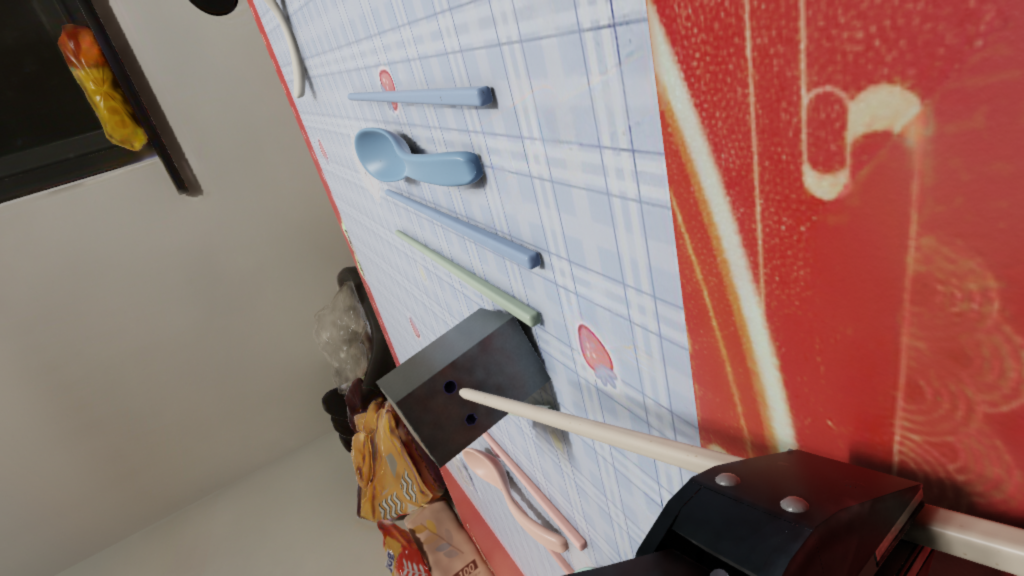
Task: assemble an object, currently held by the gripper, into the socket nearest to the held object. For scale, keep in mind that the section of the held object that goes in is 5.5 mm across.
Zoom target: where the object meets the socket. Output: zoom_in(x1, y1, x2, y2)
zoom_in(400, 340, 500, 440)
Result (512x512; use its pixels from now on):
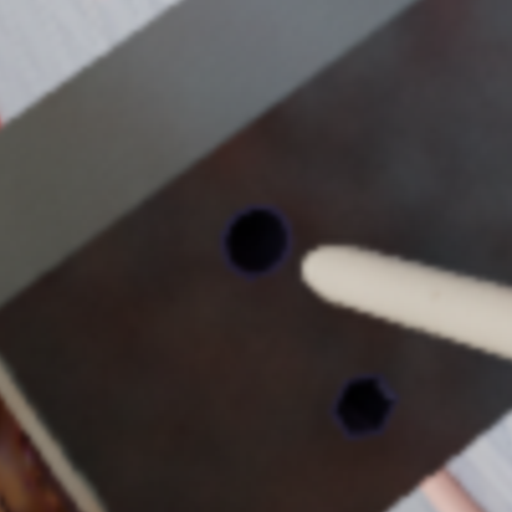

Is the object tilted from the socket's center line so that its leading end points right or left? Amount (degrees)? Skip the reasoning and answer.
Left, 12°

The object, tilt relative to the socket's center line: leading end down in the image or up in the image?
Down

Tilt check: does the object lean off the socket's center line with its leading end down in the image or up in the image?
Down

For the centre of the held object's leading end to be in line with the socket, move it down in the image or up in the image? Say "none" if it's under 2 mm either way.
Down
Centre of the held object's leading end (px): x=309, y=264
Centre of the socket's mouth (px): x=256, y=241
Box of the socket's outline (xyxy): [226, 210, 286, 272]
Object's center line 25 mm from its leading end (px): x=458, y=307
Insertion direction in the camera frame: [-0.41, -0.05, 0.91]
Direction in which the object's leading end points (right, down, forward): [-0.59, 0.00, 0.81]
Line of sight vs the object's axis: 32°
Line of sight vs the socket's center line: 22°
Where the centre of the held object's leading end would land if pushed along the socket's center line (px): x=234, y=213
